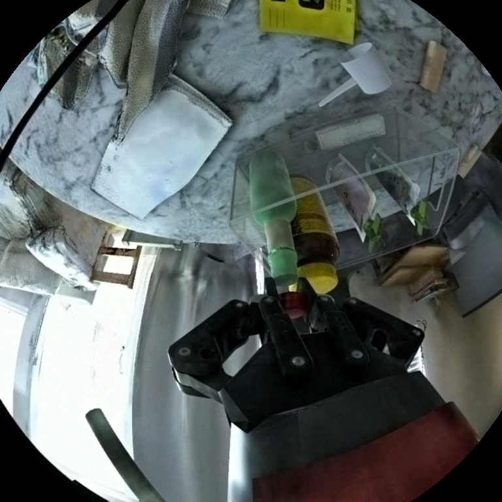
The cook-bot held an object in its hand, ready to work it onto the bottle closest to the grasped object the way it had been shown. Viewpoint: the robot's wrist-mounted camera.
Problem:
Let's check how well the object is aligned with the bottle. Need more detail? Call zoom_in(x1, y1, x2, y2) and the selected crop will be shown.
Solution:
zoom_in(230, 230, 330, 330)
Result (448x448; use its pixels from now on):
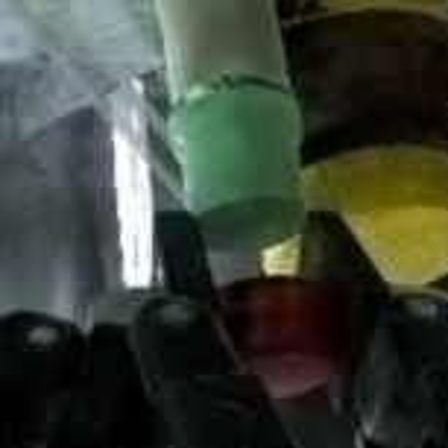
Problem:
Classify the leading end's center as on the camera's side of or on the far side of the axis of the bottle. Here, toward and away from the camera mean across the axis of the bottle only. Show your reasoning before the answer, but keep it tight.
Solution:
Leading end at (258, 307), bottle at (249, 227)
Gap along the axis ≈ 16.6 mm
Pushed straight on, it lands at (247, 222)
Its miss has a component of 5.4 px towards the camera
Scale that way ≈ 2.55 px/mm
Offset = 5.4 / 2.55 = 2.1 mm
So: camera's side
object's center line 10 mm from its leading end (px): (264, 360)
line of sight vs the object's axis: 65°
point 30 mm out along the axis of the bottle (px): (268, 384)
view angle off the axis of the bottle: 63°
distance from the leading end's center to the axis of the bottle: 2.1 mm
